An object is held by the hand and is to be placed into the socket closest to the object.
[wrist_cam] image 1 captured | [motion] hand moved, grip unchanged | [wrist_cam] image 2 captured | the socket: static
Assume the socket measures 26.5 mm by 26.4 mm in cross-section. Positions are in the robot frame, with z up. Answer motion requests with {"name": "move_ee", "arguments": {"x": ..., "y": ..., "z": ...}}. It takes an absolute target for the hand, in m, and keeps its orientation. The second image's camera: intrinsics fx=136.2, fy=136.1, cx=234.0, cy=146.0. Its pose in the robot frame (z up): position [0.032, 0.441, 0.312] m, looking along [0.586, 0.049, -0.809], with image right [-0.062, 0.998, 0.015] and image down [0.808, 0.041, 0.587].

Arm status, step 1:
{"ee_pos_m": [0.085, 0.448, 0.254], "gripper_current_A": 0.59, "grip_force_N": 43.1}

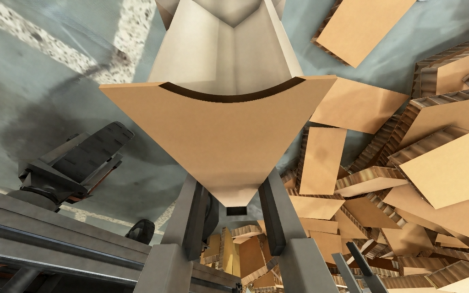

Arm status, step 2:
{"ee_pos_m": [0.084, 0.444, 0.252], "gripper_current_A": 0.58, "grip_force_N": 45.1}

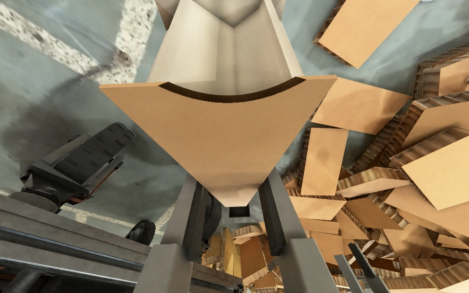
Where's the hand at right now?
[0.084, 0.444, 0.252]

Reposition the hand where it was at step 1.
{"name": "move_ee", "arguments": {"x": 0.085, "y": 0.448, "z": 0.254}}
